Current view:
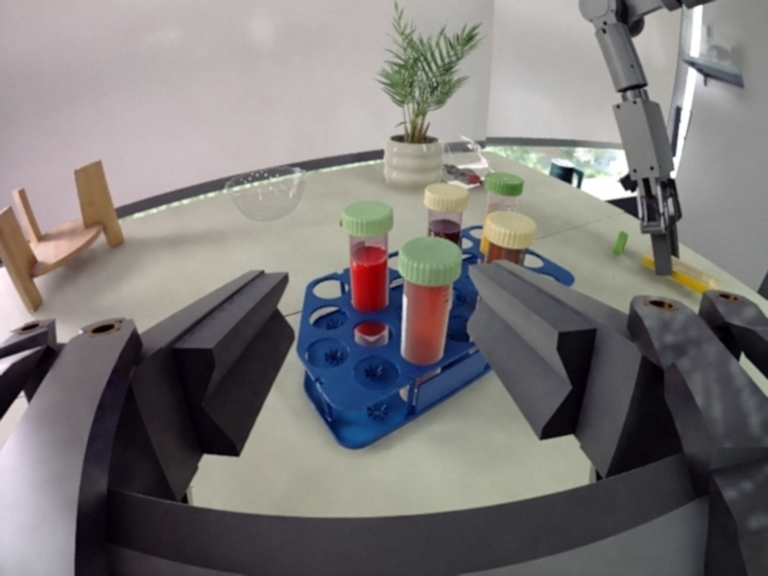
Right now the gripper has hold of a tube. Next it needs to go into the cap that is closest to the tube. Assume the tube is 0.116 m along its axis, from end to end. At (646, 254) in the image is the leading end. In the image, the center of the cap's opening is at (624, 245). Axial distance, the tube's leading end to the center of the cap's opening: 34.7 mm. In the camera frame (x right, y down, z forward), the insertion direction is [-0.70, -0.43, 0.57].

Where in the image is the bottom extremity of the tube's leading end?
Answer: (642, 263)

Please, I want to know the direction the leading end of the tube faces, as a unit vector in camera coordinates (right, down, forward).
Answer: [-0.55, -0.43, 0.71]

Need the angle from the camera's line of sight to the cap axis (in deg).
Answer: 86°

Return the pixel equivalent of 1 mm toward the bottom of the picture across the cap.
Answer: 0.7

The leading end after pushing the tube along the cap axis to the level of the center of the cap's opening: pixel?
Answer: (624, 244)

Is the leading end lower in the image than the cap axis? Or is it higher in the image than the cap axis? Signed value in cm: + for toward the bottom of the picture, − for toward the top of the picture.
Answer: -0.2

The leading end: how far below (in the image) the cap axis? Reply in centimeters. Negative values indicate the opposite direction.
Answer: -0.2

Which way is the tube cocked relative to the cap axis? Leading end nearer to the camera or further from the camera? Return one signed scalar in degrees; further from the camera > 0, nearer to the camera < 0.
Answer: 12

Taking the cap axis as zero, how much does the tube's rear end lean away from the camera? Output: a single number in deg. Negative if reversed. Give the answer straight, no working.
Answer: -12

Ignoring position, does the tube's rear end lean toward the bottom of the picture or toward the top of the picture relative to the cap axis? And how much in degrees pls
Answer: 0°

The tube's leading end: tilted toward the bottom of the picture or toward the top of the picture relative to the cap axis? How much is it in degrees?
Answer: 0°
